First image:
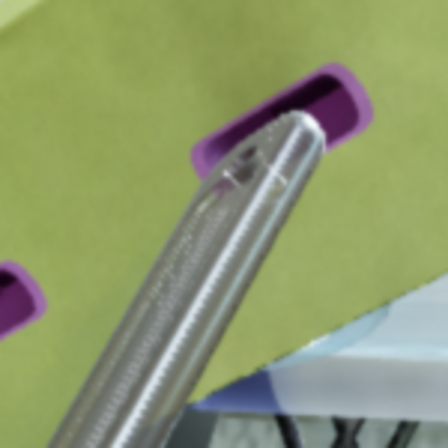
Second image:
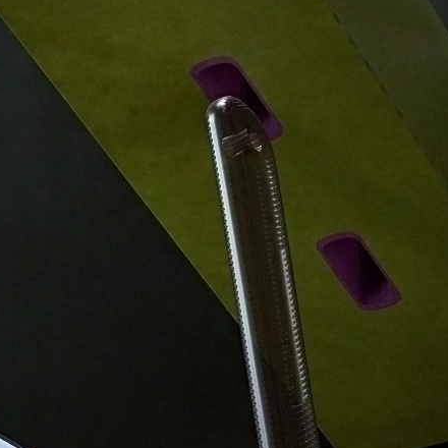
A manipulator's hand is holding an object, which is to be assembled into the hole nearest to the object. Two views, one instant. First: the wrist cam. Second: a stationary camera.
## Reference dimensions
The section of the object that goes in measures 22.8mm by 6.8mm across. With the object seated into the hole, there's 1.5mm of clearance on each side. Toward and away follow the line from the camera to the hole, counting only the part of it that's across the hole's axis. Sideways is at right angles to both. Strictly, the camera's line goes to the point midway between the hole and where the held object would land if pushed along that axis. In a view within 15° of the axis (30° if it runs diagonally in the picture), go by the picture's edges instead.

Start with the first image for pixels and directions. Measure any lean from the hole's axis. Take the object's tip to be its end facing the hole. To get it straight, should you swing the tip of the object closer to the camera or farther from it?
farther

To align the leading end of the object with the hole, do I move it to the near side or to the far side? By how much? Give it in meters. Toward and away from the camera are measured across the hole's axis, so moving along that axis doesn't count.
far side, 0.0005 m

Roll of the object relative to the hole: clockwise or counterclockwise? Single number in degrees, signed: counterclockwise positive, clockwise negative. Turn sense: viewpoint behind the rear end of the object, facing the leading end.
4
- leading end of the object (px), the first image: (278,138)
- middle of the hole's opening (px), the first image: (280,135)
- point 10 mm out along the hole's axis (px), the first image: (264,162)
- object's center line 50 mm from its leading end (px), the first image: (161,340)
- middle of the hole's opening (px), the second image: (237,101)
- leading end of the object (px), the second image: (235,107)
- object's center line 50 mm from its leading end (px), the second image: (263,289)
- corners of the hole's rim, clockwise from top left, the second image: (192,72), (231,59), (281,130), (243,142)
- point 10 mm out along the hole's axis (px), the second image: (236,133)
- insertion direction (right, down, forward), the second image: [0.06, -0.74, 0.66]
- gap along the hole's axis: 0.0021 m
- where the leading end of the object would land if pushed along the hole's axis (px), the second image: (235,100)
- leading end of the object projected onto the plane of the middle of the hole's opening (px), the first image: (281,132)

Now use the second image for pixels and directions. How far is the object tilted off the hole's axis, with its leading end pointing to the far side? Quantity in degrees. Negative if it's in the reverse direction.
-6

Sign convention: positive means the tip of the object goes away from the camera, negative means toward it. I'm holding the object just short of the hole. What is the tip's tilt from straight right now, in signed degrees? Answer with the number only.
-6

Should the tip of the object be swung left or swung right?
It should be swung right.
